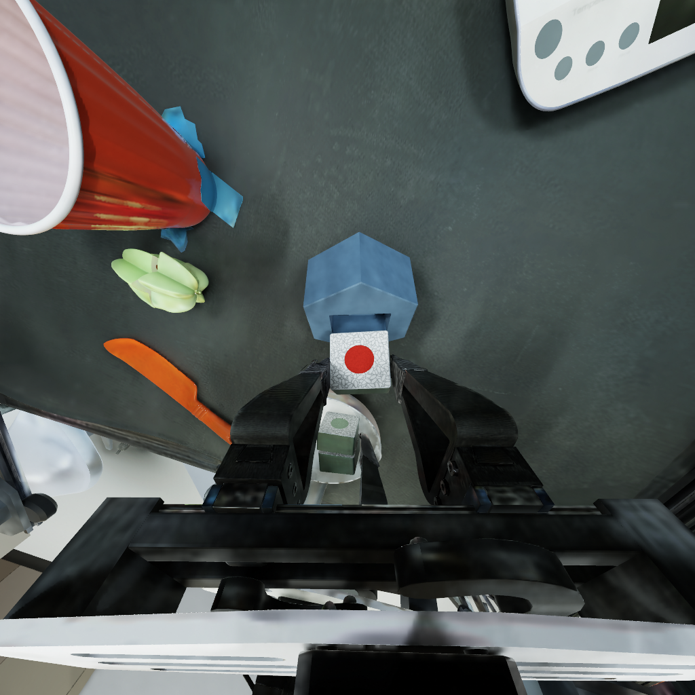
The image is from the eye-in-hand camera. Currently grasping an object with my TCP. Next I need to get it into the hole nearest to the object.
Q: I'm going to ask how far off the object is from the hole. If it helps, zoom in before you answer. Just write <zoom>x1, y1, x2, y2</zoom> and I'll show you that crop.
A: <zoom>280, 300, 400, 420</zoom>
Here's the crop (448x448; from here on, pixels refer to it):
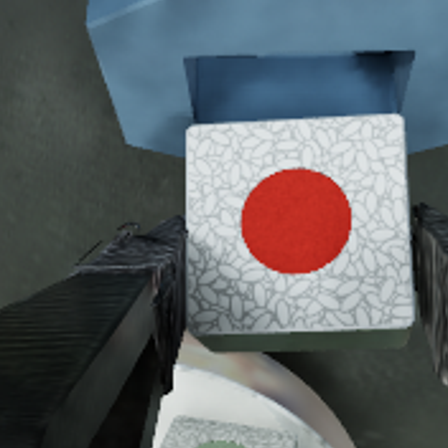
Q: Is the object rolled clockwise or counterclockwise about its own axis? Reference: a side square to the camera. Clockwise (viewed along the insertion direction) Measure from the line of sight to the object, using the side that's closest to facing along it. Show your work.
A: Across its leading end, its midline runs from x=196, y=146 to x=401, y=137
Square to the camera, that would run from x=195, y=144 to x=400, y=140
So it's rolled about 4° counterclockwise
=> counterclockwise
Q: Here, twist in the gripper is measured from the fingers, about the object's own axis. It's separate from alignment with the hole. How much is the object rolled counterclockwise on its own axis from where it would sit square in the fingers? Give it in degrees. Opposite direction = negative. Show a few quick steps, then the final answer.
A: Across its leading end, its midline runs from x=196, y=146 to x=401, y=137
Square in the fingers, that would run from x=195, y=142 to x=400, y=141
So it's rolled about 6° counterclockwise
=> 6
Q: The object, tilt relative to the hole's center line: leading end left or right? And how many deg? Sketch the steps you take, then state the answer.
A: Leading end at x=297, y=142
30 mm back along its center line: x=300, y=302
If it were straight, that would be at x=301, y=297
The difference has a component of 1.8 px left
At about 5.89 px/mm, that's 1.8 / 5.89 = 0.3 mm
Its tail end leans asin(0.3 / 30) = 1° that way, so its leading end points right
=> right, 1°
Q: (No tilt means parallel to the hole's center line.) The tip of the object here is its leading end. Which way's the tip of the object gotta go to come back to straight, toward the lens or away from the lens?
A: Away
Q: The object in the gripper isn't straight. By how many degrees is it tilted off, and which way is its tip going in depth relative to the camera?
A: 6°, tip toward the camera
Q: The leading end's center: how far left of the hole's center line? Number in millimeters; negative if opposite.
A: 0.3
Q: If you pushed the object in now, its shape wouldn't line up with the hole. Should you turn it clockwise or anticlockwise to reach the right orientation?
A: Turn it clockwise.
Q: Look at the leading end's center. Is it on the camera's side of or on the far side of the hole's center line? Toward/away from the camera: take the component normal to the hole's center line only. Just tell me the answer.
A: far side
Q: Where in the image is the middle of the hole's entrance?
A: x=297, y=90
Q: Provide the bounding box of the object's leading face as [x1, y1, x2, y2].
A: [184, 111, 404, 167]
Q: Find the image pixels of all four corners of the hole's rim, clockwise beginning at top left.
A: x=182, y=54, x=416, y=50, x=398, y=121, x=194, y=125
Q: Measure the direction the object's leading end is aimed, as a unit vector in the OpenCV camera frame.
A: [0.00, -0.94, 0.35]
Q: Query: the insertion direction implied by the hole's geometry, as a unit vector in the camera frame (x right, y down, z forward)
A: [0.00, -0.89, 0.45]
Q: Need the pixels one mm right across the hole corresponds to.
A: 5.5
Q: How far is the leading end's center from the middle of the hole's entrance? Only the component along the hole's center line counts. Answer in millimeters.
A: 8.0 mm
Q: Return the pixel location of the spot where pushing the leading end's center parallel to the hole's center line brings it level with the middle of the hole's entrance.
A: x=296, y=105
